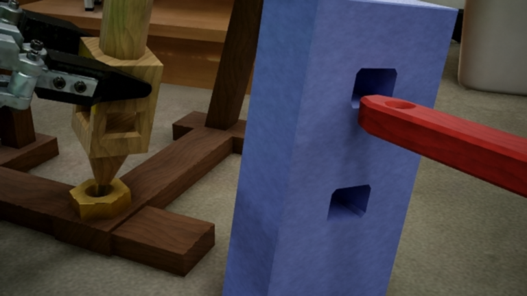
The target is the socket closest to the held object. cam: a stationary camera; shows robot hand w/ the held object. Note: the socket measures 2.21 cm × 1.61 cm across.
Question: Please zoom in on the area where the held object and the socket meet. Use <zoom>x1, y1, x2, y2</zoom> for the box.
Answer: <zoom>280, 10, 480, 210</zoom>
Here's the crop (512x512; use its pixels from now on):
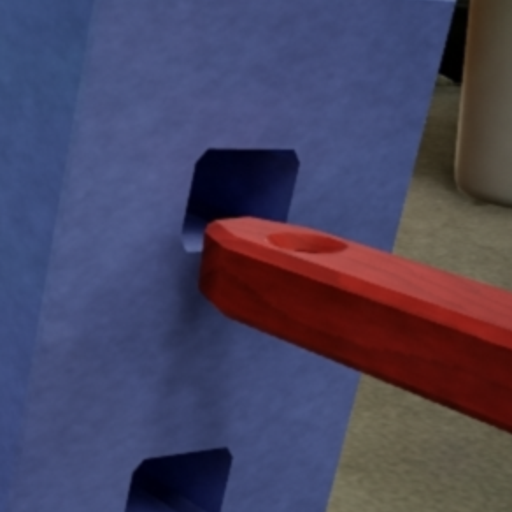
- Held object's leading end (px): (220, 254)
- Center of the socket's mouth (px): (241, 200)
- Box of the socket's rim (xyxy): [177, 148, 302, 252]
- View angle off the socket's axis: 47.1 degrees
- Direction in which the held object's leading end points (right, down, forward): [-0.53, -0.30, 0.79]
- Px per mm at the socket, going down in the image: 6.6
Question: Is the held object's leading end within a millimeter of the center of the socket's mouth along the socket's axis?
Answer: No
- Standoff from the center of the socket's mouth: 3.3 mm
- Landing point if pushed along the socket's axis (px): (206, 248)
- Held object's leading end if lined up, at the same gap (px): (255, 206)
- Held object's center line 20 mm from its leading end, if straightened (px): (315, 298)
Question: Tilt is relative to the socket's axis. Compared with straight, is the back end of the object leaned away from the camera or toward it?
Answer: Toward the camera
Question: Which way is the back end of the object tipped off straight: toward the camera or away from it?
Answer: The back end is tipped toward the camera.
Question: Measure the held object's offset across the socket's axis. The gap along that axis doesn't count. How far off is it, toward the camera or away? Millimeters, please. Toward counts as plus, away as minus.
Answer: +2.7 mm
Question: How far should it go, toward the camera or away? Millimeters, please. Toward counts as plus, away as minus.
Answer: -2.7 mm
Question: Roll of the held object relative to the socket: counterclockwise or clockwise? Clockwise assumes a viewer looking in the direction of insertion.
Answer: Counterclockwise
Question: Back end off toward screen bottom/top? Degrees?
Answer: Toward screen top, 3.3°
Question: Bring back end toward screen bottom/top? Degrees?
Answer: Toward screen bottom, 3.3°
